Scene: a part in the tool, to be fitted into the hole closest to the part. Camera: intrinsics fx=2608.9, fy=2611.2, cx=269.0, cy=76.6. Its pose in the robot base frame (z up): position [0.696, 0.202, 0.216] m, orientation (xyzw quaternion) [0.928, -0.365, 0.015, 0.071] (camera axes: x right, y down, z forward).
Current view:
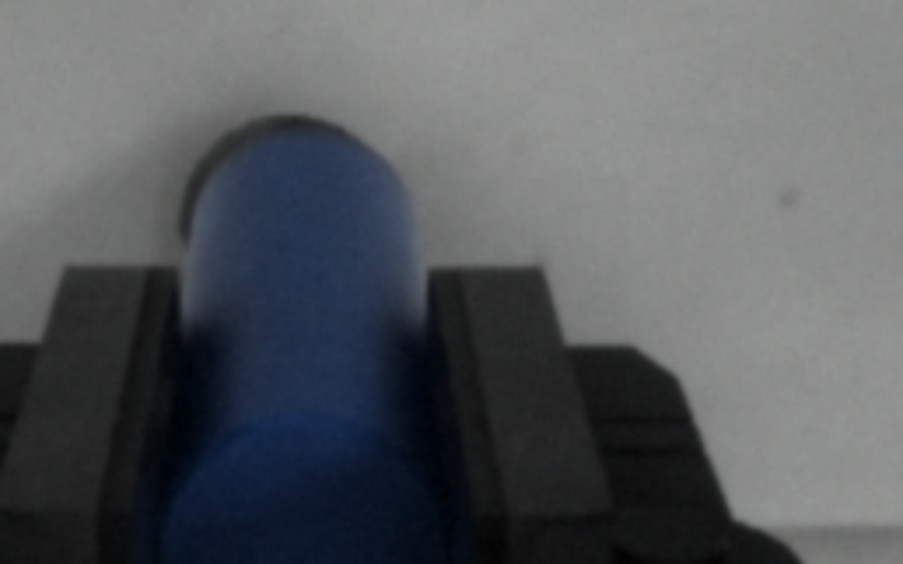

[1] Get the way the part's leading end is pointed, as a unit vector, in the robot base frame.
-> [0.18, 0.06, -0.98]

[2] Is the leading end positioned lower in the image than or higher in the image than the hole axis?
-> Higher

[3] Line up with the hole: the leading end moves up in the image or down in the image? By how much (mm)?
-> 2.0 mm down

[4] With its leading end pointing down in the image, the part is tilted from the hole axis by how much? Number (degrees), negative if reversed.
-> -9.5

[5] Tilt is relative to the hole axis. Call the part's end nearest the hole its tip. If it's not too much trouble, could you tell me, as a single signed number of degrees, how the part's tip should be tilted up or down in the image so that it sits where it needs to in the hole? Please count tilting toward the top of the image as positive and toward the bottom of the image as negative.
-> -9.5°

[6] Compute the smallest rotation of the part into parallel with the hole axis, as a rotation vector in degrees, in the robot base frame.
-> [-3, 10, 0]

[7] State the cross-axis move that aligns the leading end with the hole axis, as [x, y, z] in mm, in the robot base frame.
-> [-1.3, -1.5, 0.0]

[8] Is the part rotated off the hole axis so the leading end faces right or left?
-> Right

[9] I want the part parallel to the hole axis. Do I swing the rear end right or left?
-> Right

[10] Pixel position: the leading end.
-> (304, 232)

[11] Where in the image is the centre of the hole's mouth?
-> (288, 224)

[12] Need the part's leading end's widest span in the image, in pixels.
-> 225

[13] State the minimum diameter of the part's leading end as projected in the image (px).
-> 211

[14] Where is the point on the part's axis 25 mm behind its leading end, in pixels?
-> (304, 370)

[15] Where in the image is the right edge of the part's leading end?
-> (417, 234)

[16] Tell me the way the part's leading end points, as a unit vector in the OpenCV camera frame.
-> [0.01, -0.28, 0.96]

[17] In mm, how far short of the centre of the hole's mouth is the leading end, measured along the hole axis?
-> Can't tell exactly from nearly end-on: probably 9 to 30 mm. A side view would settle it.

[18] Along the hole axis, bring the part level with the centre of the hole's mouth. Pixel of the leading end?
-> (287, 199)
